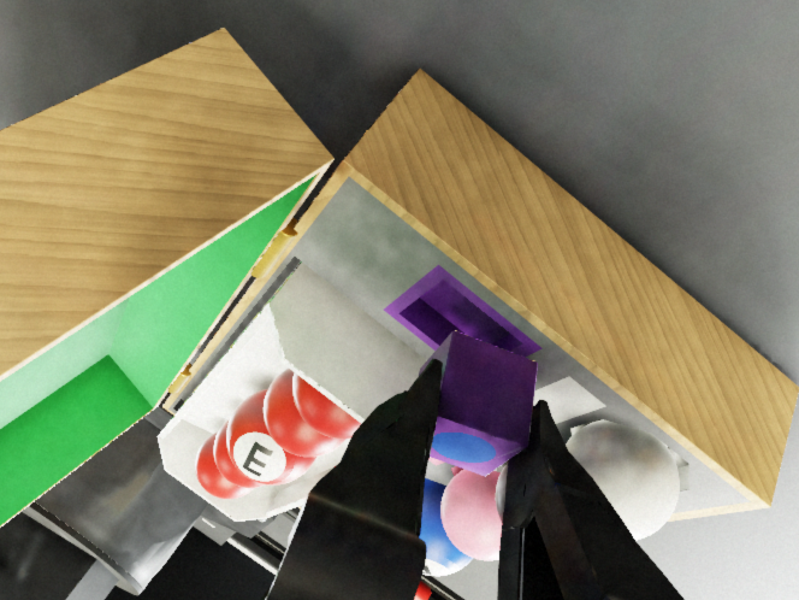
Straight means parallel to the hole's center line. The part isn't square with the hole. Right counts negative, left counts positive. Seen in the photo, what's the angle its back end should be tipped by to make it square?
16°
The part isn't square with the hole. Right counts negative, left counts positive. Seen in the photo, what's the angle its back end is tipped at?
-16°
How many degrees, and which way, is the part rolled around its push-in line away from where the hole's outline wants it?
9° counterclockwise.
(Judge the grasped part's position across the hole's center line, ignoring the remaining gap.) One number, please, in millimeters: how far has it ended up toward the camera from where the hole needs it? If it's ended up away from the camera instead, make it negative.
+2.2 mm
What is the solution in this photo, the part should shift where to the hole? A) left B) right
A
